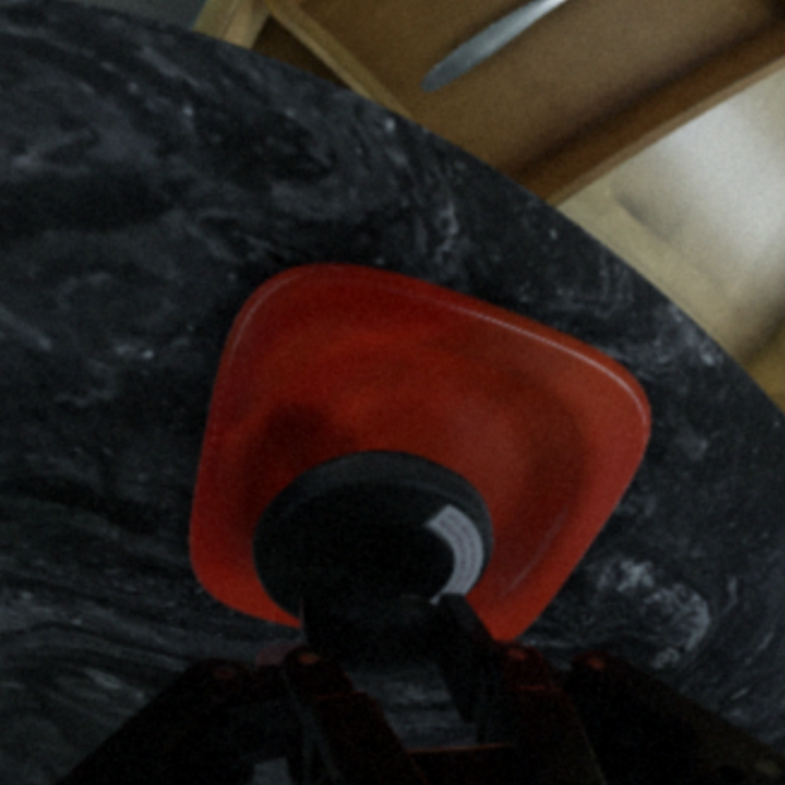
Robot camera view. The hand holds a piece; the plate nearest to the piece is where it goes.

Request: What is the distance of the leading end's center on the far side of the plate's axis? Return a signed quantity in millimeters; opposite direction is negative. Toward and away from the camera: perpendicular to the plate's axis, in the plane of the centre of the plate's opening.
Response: -7.4
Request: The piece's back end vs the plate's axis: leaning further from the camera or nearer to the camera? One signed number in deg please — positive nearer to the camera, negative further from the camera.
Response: -8
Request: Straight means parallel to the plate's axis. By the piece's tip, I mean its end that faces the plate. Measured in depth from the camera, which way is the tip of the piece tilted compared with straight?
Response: Toward the camera
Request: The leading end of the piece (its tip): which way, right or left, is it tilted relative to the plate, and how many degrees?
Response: Left, 3°
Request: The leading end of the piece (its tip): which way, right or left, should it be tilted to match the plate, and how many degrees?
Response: Right, 3°
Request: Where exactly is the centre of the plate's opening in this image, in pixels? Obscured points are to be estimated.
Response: (413, 507)
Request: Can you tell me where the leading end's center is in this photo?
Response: (370, 531)
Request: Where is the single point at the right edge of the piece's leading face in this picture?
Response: (472, 516)
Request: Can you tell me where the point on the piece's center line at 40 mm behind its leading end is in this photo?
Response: (385, 636)
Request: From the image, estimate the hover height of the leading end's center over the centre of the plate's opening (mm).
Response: 20.1 mm
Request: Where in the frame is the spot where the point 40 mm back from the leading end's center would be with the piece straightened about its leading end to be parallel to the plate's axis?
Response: (376, 623)
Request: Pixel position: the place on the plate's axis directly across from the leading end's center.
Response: (419, 543)
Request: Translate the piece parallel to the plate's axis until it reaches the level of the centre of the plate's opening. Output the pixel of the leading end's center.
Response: (368, 495)
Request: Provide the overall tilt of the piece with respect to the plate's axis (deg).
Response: 9°
